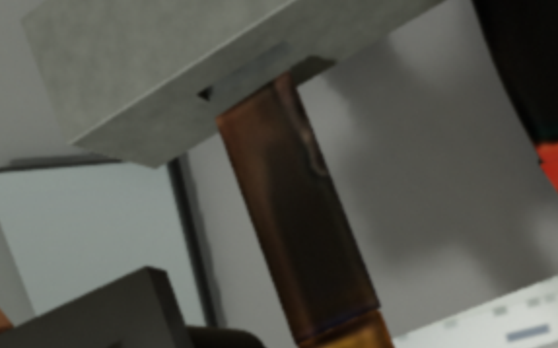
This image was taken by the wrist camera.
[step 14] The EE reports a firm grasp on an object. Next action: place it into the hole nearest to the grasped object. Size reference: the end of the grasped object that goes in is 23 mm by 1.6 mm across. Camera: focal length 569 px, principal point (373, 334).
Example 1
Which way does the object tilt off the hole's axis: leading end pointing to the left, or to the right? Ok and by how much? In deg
0 deg

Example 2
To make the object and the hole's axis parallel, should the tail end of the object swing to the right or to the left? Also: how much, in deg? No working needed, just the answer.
0 deg

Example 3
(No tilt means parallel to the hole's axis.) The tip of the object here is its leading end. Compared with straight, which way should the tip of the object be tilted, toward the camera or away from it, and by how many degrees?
Toward the camera, 7°

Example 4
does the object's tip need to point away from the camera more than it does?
no

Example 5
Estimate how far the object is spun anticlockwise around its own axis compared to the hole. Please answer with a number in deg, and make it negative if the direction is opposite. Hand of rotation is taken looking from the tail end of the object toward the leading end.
1

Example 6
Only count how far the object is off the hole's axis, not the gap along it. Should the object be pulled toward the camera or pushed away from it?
pushed
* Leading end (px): (251, 95)
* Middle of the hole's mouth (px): (245, 72)
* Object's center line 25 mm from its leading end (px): (284, 183)
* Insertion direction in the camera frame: [-0.36, -0.93, 0.03]
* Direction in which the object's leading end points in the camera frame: [-0.35, -0.92, 0.16]
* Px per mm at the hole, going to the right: 4.0
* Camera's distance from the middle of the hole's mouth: 16.2 cm
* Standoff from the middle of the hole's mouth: 7 mm
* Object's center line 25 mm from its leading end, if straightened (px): (287, 188)
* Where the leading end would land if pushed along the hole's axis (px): (241, 68)
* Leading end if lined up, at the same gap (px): (255, 98)
